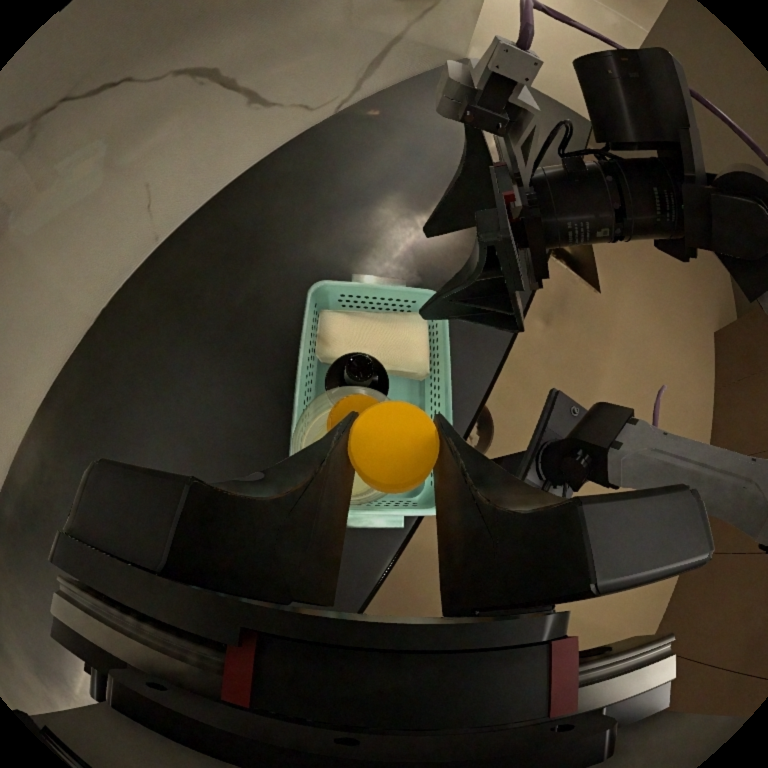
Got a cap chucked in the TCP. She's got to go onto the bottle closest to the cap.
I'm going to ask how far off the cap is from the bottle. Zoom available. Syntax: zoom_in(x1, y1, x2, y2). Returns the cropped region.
zoom_in(310, 360, 500, 550)
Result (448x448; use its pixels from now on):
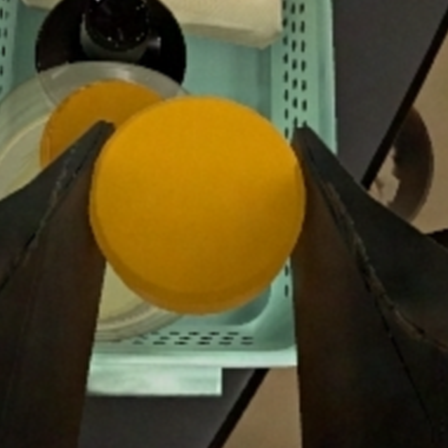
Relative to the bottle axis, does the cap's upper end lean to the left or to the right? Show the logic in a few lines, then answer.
Bottom at (197, 218)
10 mm back along its center line: (196, 202)
If it were straight, that would be at (208, 211)
The difference has a component of 11.0 px to the left
At about 6.41 px/mm, that's 11.0 / 6.41 = 1.7 mm
Its upper end leans asin(1.7 / 10) = 10° that way, so its bottom points to the right
Answer: Left
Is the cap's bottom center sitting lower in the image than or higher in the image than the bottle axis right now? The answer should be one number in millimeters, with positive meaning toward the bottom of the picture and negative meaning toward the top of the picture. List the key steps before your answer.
Bottom at (197, 218), bottle at (117, 146)
Gap along the axis ≈ 23.5 mm
Pushed straight on, it lands at (178, 230)
Its miss has a component of 82.9 px toward the bottom of the picture
Scale that way ≈ 5.06 px/mm
Offset = 82.9 / 5.06 = 16.4 mm
Answer: 16.4
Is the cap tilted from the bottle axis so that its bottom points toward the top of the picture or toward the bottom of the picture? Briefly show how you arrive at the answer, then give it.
Bottom at (197, 218)
10 mm back along its center line: (196, 202)
If it were straight, that would be at (208, 211)
The difference has a component of 8.8 px toward the top of the picture
At about 6.42 px/mm, that's 8.8 / 6.42 = 1.4 mm
Its upper end leans asin(1.4 / 10) = 8° that way, so its bottom points toward the bottom of the picture
Answer: Down
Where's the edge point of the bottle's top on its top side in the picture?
(118, 79)
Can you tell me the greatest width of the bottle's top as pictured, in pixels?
139 px
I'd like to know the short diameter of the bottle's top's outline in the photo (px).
133 px
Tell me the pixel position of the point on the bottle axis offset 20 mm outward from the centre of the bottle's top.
(124, 124)
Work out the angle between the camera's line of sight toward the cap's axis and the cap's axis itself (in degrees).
14 degrees
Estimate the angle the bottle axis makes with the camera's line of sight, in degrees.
12 degrees
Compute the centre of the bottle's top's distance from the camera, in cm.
15.9 cm
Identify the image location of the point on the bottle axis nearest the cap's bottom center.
(126, 119)
